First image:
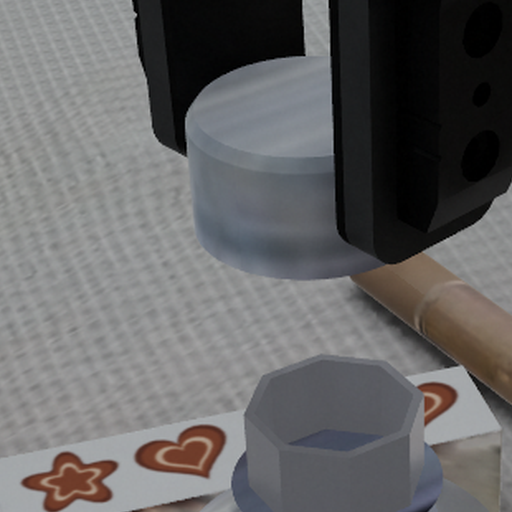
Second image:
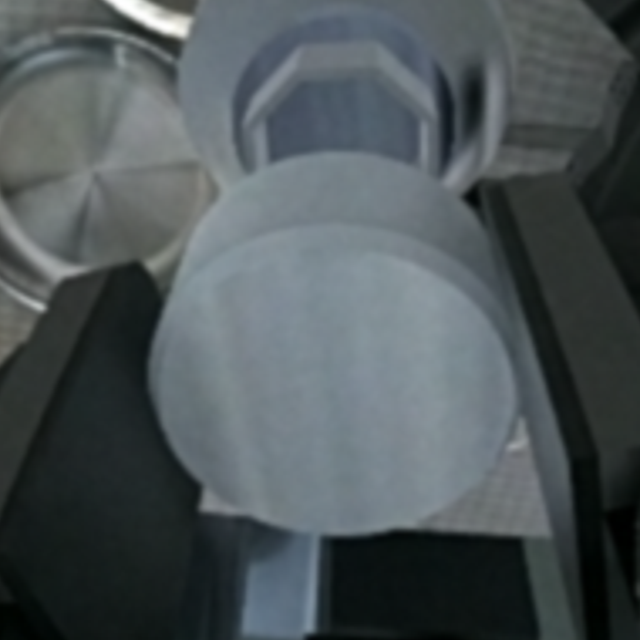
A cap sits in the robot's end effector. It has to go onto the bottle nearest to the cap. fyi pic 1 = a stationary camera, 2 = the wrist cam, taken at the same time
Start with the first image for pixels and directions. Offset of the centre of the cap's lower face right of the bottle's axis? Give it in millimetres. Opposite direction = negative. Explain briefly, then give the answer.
Leading end at [312, 218], bottle at [334, 404]
Gap along the axis ≈ 31.3 mm
Pushed straight on, it lands at [320, 409]
Its miss has a component of 13.7 px left
Scale that way ≈ 6.99 px/mm
Offset = 13.7 / 6.99 = 2.0 mm
Answer: -2.0

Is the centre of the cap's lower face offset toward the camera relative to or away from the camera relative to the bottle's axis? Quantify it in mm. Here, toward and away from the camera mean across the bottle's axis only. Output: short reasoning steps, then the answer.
The first image: leading end at [312, 218], bottle at [334, 404]
The second image: leading end at [340, 304], bottle at [342, 161]
Let g be the gap along the axis, d the offset away from the first image's camera, and s the offset to the right in the first image
s ≈ -2.0 mm
In the first image it looks 24.6 mm out along the axis: 0.81 g + 0.59 d = 24.6
In the second image it looks 0.2 mm across the axis (right is positive): -0.9 d + 0.43 s = 0.2
Solving: g = 31.2 mm, d = -1.2 mm
Answer: 1.2 mm toward

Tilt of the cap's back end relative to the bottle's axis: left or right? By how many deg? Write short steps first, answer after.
Leading end at [312, 218]
10 mm back along its center line: [309, 151]
If it were straight, that would be at [309, 151]
The difference has a component of 0.2 px right
At about 7.73 px/mm, that's 0.2 / 7.73 = 0.0 mm
Its back end leans asin(0.0 / 10) = 0° that way
Answer: 0°

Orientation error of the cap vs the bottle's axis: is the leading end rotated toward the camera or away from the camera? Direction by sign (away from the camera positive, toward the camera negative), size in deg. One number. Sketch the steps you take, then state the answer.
Leading end at [312, 218]
10 mm back along its center line: [309, 151]
If it were straight, that would be at [309, 151]
The difference has a component of 0.7 px away from the camera
At about 3.7 px/mm, that's 0.7 / 3.7 = 0.2 mm
Its back end leans asin(0.2 / 10) = 1° that way, so its leading end points toward the camera
Answer: -1
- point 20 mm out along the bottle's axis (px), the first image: [329, 285]
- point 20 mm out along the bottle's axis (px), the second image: [340, 230]
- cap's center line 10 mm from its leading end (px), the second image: [337, 362]
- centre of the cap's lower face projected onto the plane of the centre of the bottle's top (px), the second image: [343, 177]
